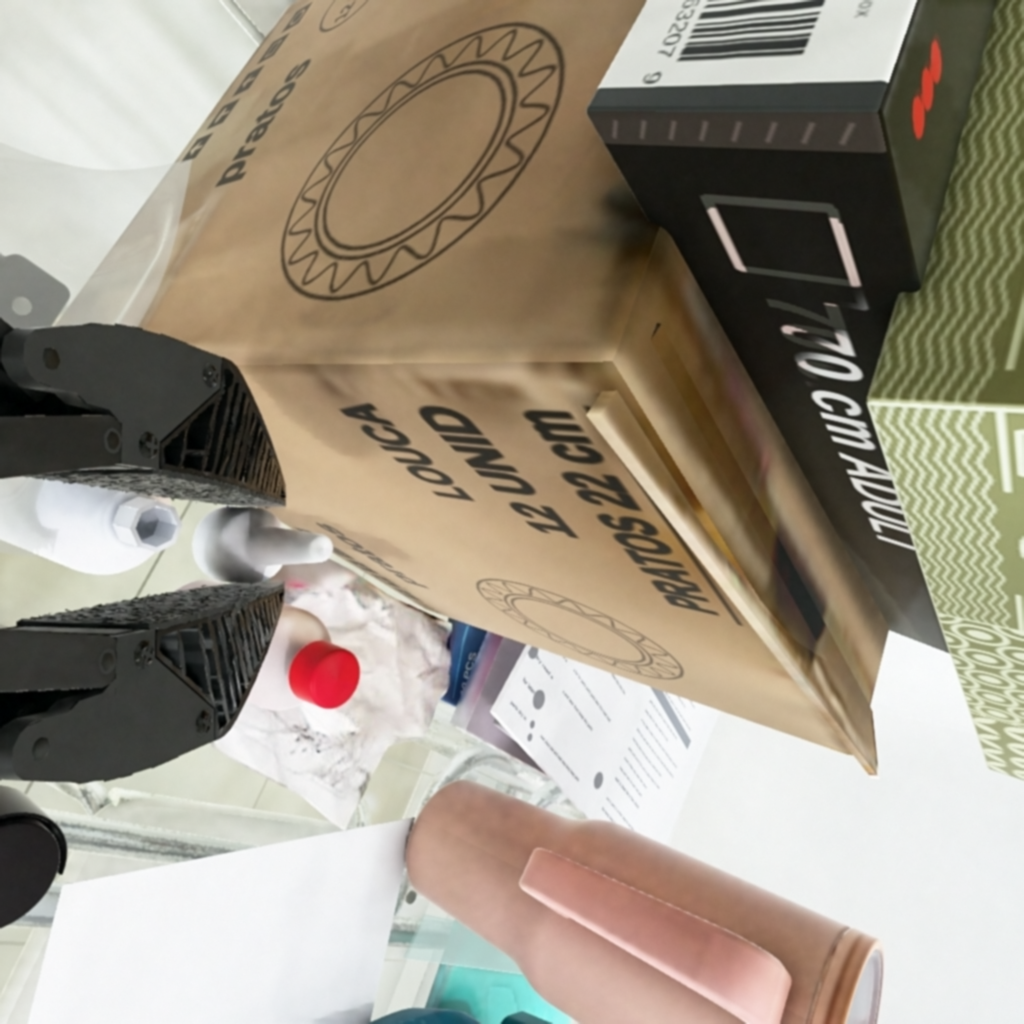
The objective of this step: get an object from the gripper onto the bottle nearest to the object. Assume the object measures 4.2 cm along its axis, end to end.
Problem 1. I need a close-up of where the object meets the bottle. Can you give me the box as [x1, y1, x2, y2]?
[0, 390, 340, 730]
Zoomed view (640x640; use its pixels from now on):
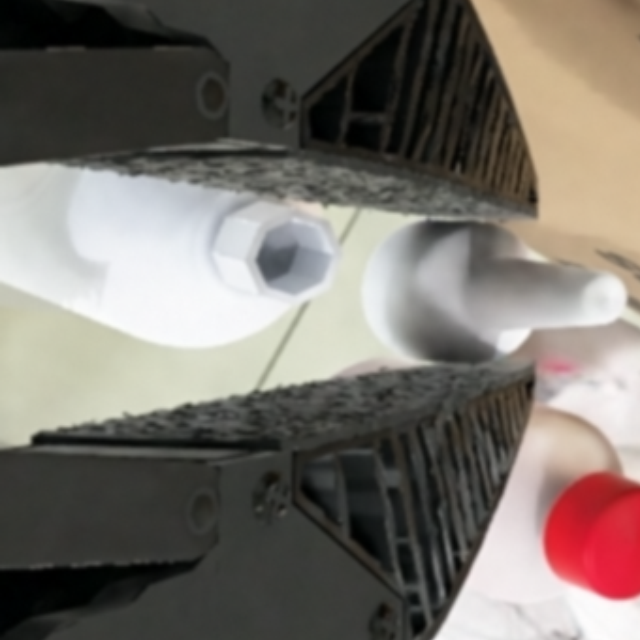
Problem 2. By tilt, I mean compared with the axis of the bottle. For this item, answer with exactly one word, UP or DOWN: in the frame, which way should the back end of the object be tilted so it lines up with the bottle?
DOWN
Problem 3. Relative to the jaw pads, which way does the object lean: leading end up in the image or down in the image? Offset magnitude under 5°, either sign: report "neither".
neither
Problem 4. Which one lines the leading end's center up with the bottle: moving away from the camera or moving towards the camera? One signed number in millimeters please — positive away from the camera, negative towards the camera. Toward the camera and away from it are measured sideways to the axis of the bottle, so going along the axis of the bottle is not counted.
-2.2
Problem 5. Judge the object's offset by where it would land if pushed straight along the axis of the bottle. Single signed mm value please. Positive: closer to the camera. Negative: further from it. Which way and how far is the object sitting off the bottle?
-2.2
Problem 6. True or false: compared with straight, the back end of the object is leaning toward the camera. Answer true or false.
true
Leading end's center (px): (427, 290)
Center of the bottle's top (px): (295, 257)
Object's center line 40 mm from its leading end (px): (597, 297)
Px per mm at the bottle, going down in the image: 6.7
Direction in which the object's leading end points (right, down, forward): [-0.75, 0.01, 0.66]
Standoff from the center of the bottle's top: 33.9 mm
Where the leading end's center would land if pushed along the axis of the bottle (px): (309, 258)
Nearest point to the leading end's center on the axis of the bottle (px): (412, 289)
